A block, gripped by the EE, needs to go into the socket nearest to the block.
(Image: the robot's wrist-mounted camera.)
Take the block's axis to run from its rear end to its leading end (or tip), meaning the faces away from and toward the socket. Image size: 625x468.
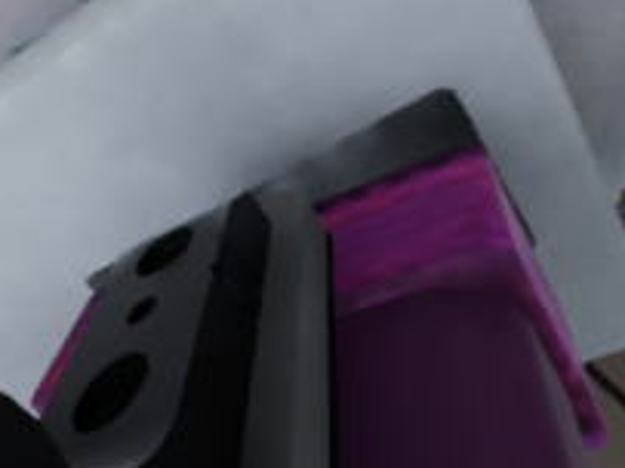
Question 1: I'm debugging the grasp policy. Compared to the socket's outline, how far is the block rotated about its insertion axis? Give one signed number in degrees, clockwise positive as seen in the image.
2°
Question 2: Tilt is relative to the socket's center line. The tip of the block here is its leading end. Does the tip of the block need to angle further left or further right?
Further left
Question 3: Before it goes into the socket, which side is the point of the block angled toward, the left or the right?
It's angled toward the right.
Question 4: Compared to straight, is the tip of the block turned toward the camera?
No
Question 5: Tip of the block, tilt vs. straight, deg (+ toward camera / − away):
-2°
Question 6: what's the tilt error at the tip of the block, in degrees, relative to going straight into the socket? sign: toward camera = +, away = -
-2°
